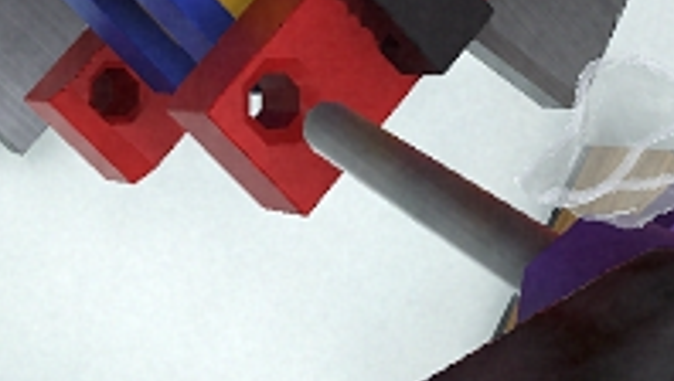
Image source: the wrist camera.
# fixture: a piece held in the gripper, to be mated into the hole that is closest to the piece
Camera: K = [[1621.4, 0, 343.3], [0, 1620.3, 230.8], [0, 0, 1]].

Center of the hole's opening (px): (282, 101)
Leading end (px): (313, 117)
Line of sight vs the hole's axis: 27 degrees
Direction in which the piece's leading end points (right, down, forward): [-0.36, -0.29, 0.89]
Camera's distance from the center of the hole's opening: 21.4 cm
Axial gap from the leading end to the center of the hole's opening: 0.0184 m
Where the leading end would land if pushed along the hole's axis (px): (246, 112)
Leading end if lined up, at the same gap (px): (350, 105)
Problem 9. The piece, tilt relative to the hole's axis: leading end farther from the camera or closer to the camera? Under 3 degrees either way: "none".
Farther
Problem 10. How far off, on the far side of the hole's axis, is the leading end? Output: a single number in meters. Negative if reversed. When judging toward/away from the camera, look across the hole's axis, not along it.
-0.0051
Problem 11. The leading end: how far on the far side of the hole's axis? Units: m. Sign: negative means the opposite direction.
-0.0051
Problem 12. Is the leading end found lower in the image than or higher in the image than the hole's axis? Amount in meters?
0.0017 m lower
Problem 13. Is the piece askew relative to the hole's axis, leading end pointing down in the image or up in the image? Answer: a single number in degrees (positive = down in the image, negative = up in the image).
-11
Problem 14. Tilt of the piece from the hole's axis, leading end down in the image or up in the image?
Up
